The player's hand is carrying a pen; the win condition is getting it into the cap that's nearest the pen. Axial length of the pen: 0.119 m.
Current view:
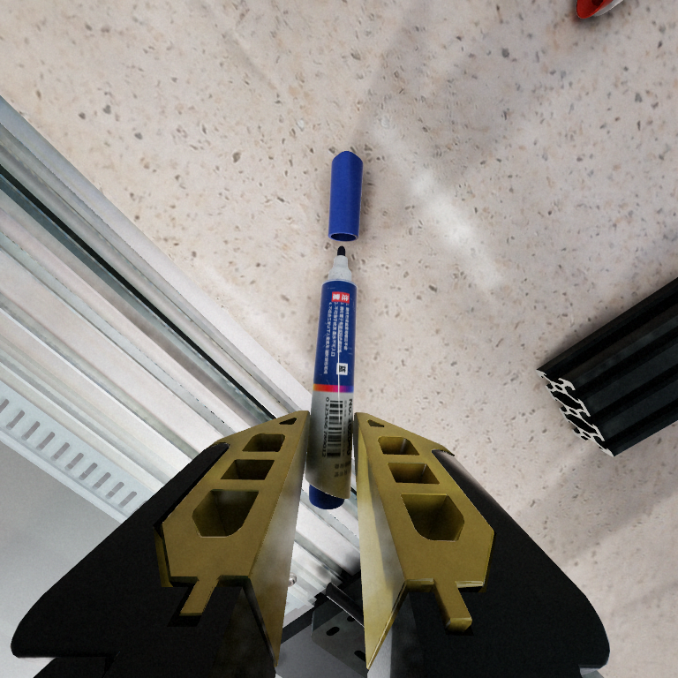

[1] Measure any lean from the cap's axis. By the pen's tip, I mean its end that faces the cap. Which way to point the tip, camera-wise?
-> Toward the camera.

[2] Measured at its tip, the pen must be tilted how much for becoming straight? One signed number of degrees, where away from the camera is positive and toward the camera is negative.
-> -23°

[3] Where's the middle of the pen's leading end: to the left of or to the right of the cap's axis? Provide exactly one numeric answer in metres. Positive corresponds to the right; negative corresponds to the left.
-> -0.001

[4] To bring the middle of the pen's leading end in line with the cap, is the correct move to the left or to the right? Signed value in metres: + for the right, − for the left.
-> 0.001

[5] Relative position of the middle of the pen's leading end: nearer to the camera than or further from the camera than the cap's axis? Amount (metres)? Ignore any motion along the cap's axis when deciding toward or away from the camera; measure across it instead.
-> Further, 0.006 m
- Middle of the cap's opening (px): (343, 237)
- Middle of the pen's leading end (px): (341, 246)
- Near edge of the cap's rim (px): (343, 233)
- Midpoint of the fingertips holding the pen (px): (331, 420)
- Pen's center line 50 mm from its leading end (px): (336, 337)
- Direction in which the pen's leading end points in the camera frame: [0.05, -0.98, 0.20]
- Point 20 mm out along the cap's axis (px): (341, 278)
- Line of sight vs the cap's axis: 74°
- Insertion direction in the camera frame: [0.06, -0.98, -0.19]
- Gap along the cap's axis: 0.003 m
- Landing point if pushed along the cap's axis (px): (342, 241)
